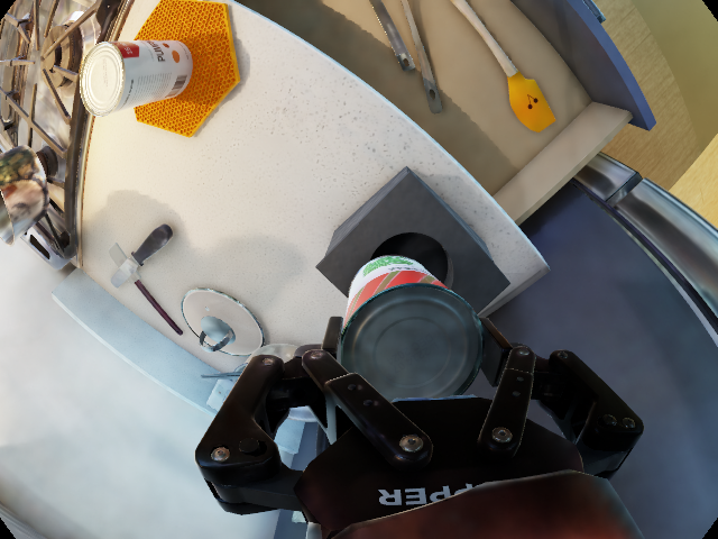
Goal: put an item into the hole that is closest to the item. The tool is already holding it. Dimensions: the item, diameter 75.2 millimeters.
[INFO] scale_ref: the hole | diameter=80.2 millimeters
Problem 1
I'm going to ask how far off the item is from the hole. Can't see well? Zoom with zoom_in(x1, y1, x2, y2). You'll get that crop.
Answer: zoom_in(300, 190, 530, 420)
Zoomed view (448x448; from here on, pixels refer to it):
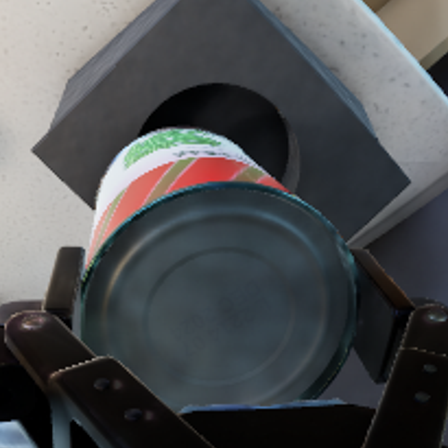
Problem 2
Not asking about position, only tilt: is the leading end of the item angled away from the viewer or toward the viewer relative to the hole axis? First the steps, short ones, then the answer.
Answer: Leading end at x=181, y=212
50 mm back along its center line: x=194, y=249
If it were straight, that would be at x=180, y=259
The difference has a component of 8.9 px toward the viewer
At about 2.57 px/mm, that's 8.9 / 2.57 = 3.5 mm
Its back end leans asin(3.5 / 50) = 4° that way, so its leading end points away from the viewer
=> away
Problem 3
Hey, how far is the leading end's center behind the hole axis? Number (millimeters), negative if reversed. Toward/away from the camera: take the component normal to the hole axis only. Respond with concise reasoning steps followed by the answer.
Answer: Leading end at x=181, y=212, hole at x=216, y=168
Gap along the axis ≈ 25.8 mm
Pushed straight in, it lands at x=181, y=193
Its miss has a component of 22.3 px away from the viewer
Scale that way ≈ 2.02 px/mm
Offset = 22.3 / 2.02 = 11.0 mm
=> 11.0
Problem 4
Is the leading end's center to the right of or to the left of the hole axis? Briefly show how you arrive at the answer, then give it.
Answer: Leading end at x=181, y=212, hole at x=216, y=168
Gap along the axis ≈ 25.8 mm
Pushed straight in, it lands at x=181, y=193
Its miss has a component of 37.3 px to the left
Scale that way ≈ 2.11 px/mm
Offset = 37.3 / 2.11 = 17.7 mm
=> left
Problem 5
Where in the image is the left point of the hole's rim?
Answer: x=132, y=175
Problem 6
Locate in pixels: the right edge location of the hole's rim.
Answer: x=300, y=159
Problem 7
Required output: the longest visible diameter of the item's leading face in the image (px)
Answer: 172
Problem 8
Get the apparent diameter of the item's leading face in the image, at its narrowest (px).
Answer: 163
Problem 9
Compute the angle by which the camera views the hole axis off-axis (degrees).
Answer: 16
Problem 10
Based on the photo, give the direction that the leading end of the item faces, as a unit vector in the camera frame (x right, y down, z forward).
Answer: [0.01, -0.17, 0.99]
